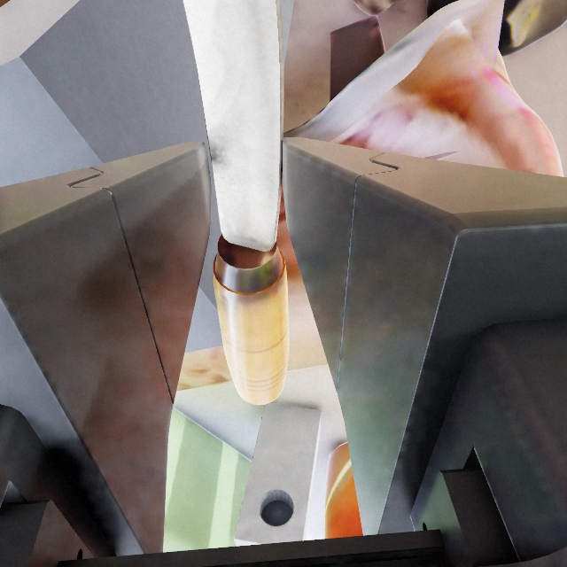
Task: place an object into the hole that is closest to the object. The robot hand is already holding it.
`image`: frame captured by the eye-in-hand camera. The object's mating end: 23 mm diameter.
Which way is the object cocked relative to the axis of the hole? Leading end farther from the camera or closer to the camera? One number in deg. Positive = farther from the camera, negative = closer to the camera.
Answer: 10
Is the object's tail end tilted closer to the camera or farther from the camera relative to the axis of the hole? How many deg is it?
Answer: Closer, 10 degrees
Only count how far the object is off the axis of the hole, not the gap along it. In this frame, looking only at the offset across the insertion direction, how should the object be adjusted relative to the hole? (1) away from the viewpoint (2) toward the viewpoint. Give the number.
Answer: 1
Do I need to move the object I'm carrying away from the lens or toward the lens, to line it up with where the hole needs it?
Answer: I need to move it away from the lens.
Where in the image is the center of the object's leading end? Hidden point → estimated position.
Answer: (260, 381)
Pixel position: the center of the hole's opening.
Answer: (276, 507)
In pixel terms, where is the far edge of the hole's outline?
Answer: (274, 489)
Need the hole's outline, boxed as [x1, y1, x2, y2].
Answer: [258, 489, 293, 526]
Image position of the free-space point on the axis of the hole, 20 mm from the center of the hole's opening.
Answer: (274, 496)
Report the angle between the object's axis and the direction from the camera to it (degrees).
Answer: 22 degrees
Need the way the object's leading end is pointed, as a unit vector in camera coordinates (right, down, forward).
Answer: [0.00, 0.55, 0.83]
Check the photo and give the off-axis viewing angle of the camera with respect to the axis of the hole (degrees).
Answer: 18 degrees
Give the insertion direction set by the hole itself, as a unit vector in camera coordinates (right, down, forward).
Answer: [0.03, 0.68, 0.73]
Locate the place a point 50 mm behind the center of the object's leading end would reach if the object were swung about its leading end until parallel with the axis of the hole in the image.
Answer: (250, 303)
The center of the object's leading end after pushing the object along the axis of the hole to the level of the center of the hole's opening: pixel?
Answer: (276, 513)
